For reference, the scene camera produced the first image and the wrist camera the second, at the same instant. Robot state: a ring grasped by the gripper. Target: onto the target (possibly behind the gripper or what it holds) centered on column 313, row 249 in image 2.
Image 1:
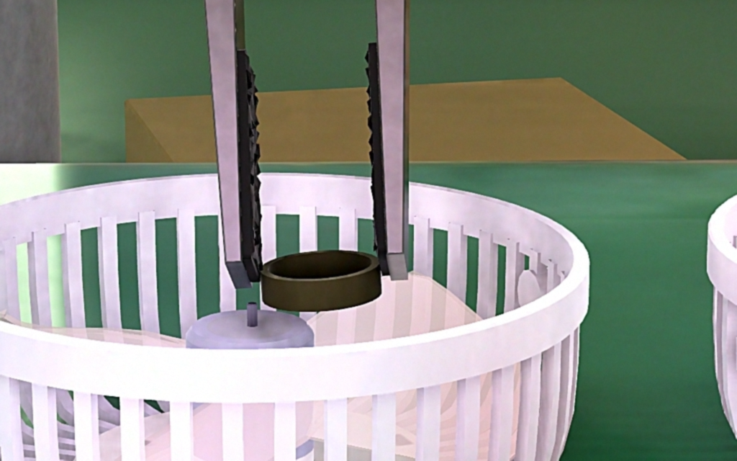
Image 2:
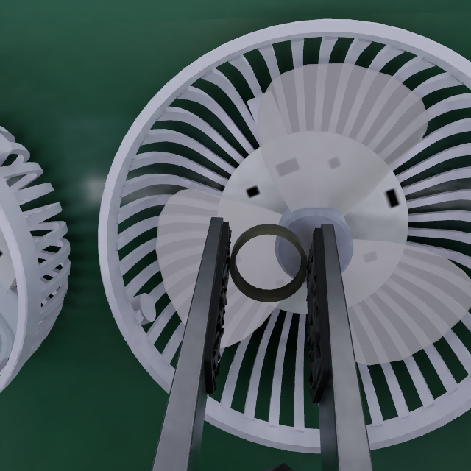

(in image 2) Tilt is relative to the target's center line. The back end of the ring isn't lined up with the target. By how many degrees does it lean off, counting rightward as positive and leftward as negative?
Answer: +3.7°
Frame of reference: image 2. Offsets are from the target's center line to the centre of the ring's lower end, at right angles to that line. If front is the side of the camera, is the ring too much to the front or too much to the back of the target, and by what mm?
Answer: Too much to the back, 2.8 mm.
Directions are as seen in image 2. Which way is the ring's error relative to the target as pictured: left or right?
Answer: Left
